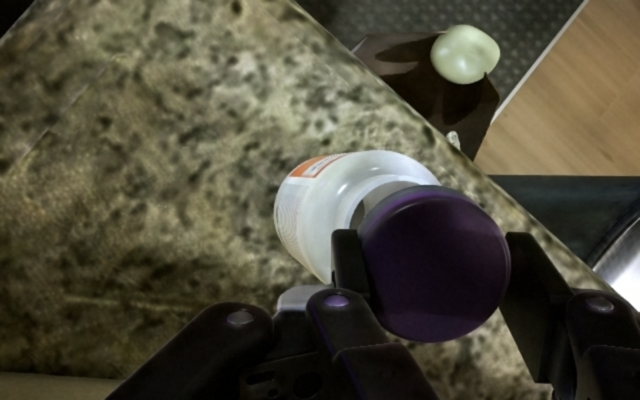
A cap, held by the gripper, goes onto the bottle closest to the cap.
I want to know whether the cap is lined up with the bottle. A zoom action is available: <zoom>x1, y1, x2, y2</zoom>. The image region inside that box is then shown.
<zoom>320, 120, 600, 400</zoom>
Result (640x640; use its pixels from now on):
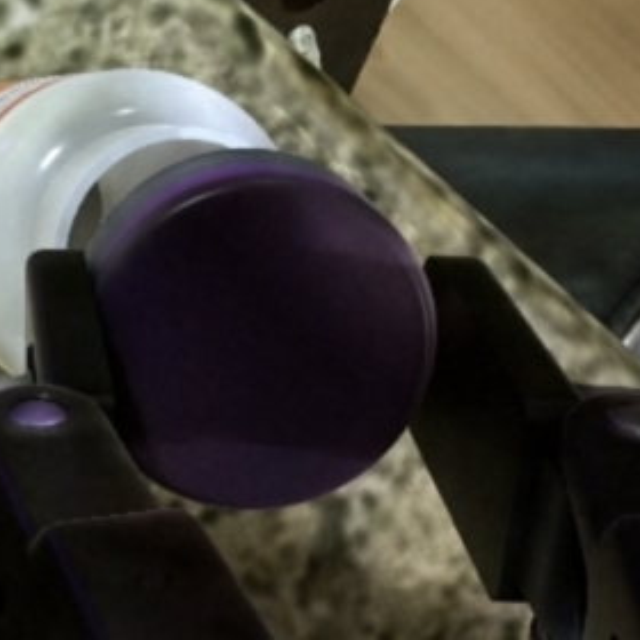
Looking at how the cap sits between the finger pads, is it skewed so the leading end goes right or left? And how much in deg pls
1° left
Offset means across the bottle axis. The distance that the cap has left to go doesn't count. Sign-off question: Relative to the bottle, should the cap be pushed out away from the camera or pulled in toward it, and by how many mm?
In toward the camera, 3.6 mm
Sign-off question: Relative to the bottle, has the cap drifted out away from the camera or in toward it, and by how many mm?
Out away from the camera, 3.6 mm
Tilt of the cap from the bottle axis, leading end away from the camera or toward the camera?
away
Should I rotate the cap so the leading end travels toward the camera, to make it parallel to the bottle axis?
yes
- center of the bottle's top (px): (184, 260)
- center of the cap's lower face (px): (238, 310)
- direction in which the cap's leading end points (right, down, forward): [-0.03, -0.24, 0.97]
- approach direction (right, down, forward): [-0.19, -0.04, 0.98]
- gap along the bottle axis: 13.6 mm
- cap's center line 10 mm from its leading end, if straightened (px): (269, 321)
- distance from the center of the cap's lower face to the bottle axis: 5.1 mm
